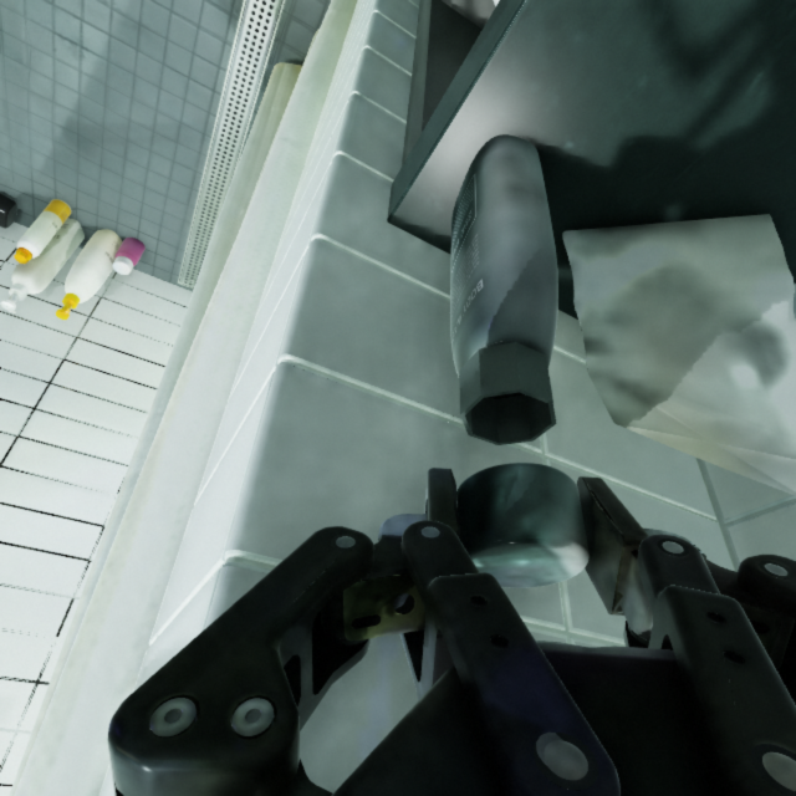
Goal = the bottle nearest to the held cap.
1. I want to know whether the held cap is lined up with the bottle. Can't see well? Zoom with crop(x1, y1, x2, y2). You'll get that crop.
crop(340, 300, 660, 620)
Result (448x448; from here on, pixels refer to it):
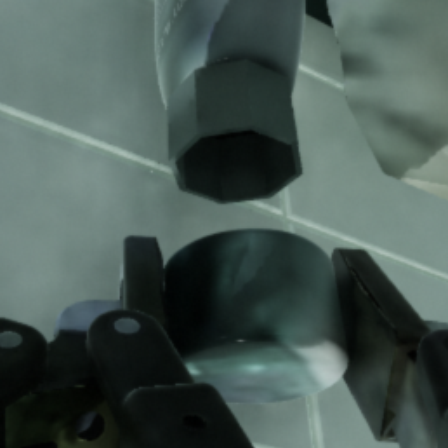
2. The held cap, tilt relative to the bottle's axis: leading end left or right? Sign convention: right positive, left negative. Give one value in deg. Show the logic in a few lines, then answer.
Leading end at (245, 268)
20 mm back along its center line: (254, 359)
If it were straight, that would be at (253, 359)
The difference has a component of 0.9 px right
At about 5.16 px/mm, that's 0.9 / 5.16 = 0.2 mm
Its back end leans asin(0.2 / 20) = 1° that way, so its leading end points left
=> -1
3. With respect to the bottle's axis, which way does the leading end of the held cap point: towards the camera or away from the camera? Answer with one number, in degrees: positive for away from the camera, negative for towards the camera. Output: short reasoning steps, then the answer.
If it were straight, the held cap would be seen about 63° from end-on
It's seen about 62° from end-on
Its back end leans 63 - 62 = 1° towards the camera, so its leading end points away from the camera
=> 1
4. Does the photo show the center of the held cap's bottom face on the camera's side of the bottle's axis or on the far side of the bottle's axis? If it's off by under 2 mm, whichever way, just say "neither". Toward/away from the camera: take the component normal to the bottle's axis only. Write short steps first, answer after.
Leading end at (245, 268), bottle at (236, 167)
Gap along the axis ≈ 24.5 mm
Pushed straight on, it lands at (237, 174)
Its miss has a component of 6.2 px away from the camera
Scale that way ≈ 2.45 px/mm
Offset = 6.2 / 2.45 = 2.5 mm
=> Far side
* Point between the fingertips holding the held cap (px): (239, 278)
